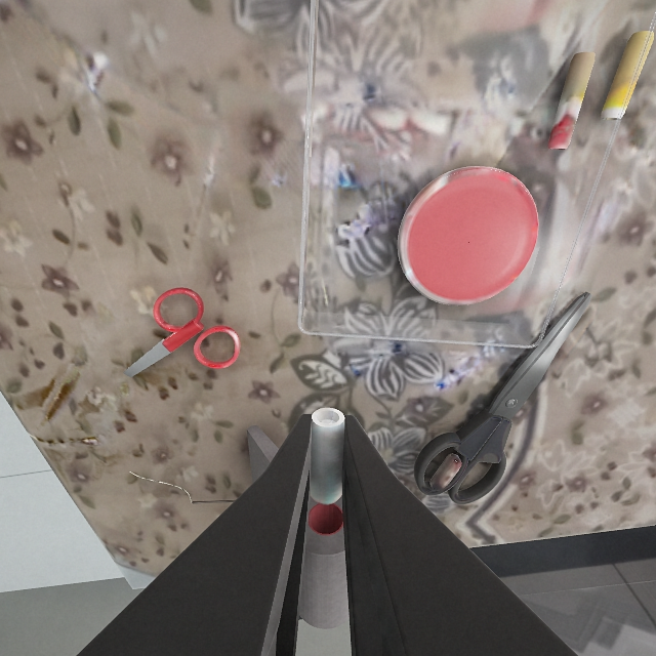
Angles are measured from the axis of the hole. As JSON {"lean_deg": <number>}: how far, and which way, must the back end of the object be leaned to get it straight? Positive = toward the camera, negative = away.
{"lean_deg": 3}
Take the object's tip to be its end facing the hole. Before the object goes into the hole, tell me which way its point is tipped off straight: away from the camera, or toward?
Toward
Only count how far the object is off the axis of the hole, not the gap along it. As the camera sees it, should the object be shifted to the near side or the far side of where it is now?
the far side
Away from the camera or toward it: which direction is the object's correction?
Away from the camera.
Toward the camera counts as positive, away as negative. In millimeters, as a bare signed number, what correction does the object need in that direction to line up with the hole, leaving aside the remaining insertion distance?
-4
